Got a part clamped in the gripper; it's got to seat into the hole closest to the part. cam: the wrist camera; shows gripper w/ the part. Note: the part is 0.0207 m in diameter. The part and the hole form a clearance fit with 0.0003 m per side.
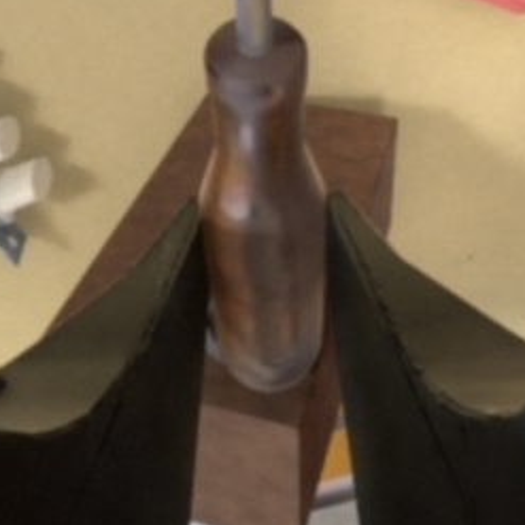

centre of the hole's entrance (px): (257, 318)
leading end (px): (270, 351)
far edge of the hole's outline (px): (256, 280)
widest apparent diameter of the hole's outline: 98 px
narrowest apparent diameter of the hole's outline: 78 px
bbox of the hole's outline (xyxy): [208, 281, 306, 359]
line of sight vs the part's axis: 27°
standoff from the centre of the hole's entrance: 4.9 mm
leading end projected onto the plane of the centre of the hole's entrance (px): (270, 366)
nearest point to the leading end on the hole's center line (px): (256, 302)
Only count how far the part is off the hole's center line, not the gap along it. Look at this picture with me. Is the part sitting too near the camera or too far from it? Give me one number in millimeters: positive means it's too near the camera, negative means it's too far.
+12.6 mm
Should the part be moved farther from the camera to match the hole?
Yes
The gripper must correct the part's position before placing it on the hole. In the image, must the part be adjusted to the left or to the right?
To the left
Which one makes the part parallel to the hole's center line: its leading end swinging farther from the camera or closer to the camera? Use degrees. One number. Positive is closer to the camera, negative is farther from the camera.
+11
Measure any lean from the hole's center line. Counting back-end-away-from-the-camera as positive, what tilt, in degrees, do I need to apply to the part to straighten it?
11 degrees
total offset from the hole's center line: 12.8 mm
